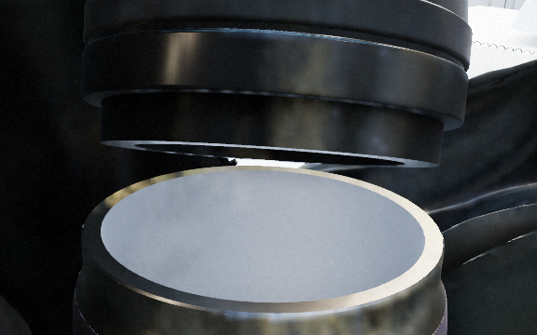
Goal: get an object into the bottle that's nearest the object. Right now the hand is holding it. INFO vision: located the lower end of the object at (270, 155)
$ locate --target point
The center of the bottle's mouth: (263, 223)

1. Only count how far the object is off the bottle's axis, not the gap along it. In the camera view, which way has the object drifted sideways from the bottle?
To the right

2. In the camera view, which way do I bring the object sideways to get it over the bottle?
To the left

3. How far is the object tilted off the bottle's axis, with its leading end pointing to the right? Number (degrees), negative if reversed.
-2

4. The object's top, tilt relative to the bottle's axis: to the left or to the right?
right
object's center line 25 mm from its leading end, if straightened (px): (275, 29)
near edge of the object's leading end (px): (273, 147)
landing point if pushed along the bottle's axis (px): (267, 223)
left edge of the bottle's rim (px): (103, 217)
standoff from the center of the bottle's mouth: 15.5 mm
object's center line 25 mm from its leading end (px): (278, 31)

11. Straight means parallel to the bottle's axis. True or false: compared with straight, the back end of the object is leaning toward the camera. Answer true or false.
false

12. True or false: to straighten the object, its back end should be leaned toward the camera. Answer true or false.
true

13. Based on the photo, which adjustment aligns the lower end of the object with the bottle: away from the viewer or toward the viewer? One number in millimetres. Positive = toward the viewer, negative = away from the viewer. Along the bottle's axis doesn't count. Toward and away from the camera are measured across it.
0.2
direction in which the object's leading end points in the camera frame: [-0.07, 0.99, 0.16]
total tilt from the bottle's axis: 20 deg
